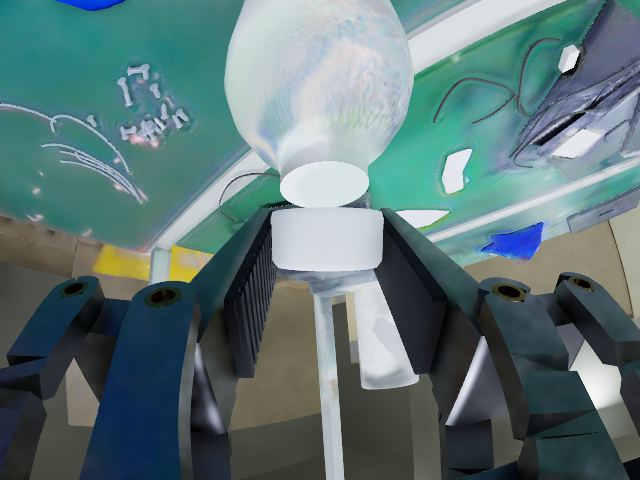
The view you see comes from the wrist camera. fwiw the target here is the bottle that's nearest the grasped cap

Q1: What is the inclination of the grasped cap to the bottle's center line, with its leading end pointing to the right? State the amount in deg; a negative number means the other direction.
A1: 4.9
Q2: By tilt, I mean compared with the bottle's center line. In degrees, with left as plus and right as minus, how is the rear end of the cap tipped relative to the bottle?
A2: +4.9°
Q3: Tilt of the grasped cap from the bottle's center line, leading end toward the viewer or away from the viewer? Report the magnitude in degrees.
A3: toward, 21.7 deg
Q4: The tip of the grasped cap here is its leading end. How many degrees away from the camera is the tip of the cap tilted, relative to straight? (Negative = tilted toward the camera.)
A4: -21.7°
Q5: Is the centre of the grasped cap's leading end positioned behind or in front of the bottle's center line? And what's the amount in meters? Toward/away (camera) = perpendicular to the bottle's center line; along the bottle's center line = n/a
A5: 0.000 m
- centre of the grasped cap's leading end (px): (327, 213)
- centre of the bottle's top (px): (324, 187)
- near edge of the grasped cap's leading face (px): (324, 207)
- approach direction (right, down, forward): [-0.07, -0.93, 0.37]
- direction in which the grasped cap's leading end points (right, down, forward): [0.00, -1.00, 0.00]
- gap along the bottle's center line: 0.010 m
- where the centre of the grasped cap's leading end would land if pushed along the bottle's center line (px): (324, 187)
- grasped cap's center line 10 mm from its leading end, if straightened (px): (329, 242)
